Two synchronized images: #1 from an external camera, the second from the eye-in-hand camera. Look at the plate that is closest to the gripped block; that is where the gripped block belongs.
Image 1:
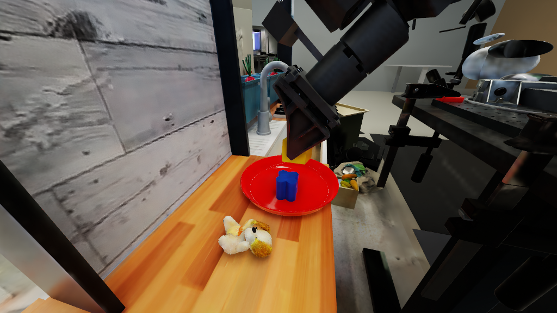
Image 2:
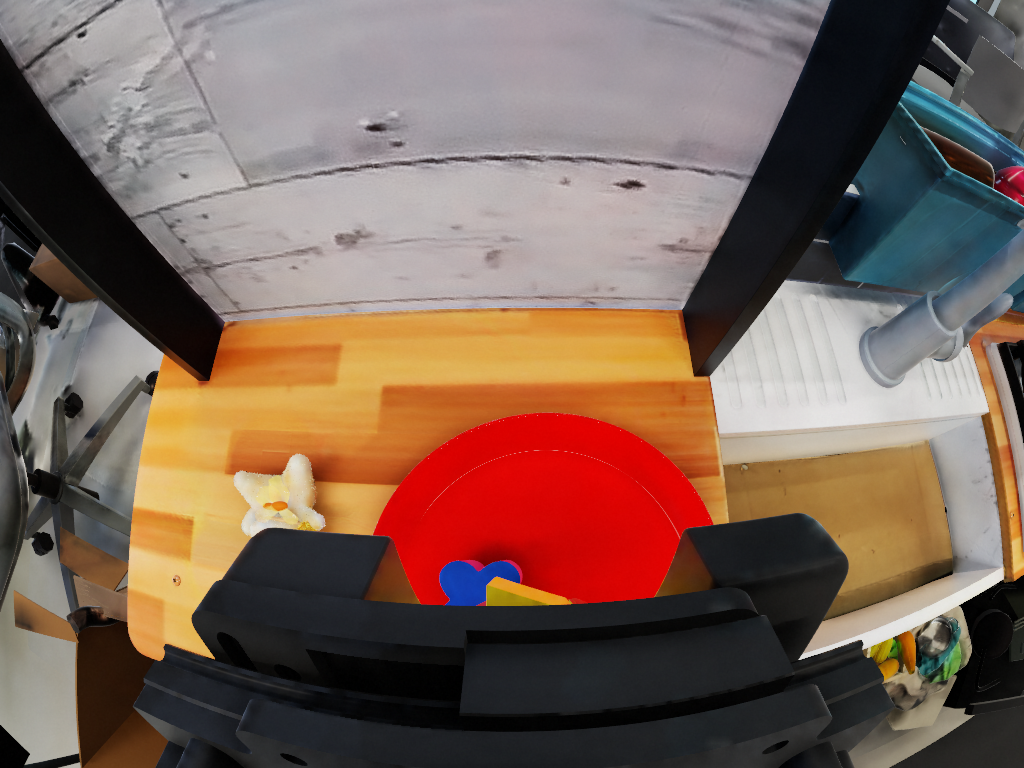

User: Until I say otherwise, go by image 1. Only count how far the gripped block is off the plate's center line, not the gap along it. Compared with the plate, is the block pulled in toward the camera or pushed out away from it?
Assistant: Pulled in
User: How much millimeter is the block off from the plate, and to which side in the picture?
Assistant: 12.3 mm to the right
